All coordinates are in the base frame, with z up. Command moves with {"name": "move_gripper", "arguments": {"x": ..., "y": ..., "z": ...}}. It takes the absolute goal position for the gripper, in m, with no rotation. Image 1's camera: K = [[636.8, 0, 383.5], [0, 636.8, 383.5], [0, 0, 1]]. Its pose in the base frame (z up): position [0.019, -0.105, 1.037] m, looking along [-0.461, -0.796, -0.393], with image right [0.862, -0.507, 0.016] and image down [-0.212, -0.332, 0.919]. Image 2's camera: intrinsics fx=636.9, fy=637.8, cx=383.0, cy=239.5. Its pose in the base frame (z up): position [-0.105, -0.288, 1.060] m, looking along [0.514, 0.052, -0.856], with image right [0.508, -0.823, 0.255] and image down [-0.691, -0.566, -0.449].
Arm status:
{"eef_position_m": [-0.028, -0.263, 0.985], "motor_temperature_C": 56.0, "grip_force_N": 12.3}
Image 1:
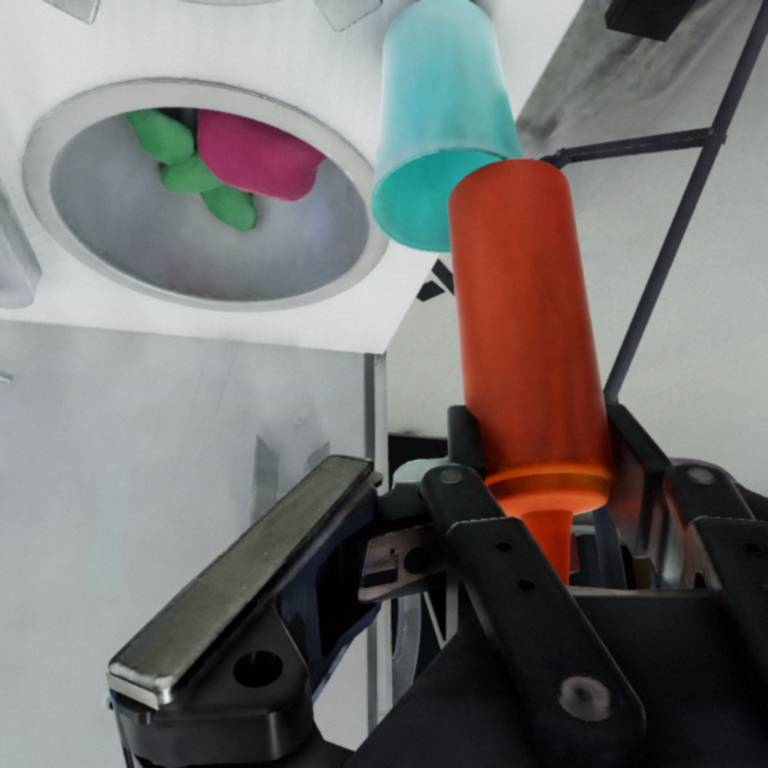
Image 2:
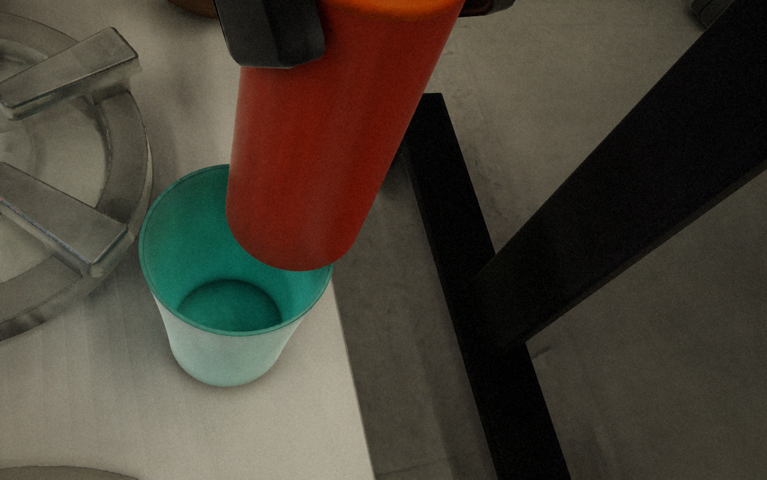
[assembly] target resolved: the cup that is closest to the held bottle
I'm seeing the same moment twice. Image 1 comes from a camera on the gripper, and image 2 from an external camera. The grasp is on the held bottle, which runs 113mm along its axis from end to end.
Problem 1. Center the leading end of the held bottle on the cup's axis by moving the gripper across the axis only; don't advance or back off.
{"name": "move_gripper", "arguments": {"x": -0.044, "y": -0.258, "z": 0.985}}

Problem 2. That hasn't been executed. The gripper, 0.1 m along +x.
{"name": "move_gripper", "arguments": {"x": 0.072, "y": -0.263, "z": 0.985}}

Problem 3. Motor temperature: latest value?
56.0 C
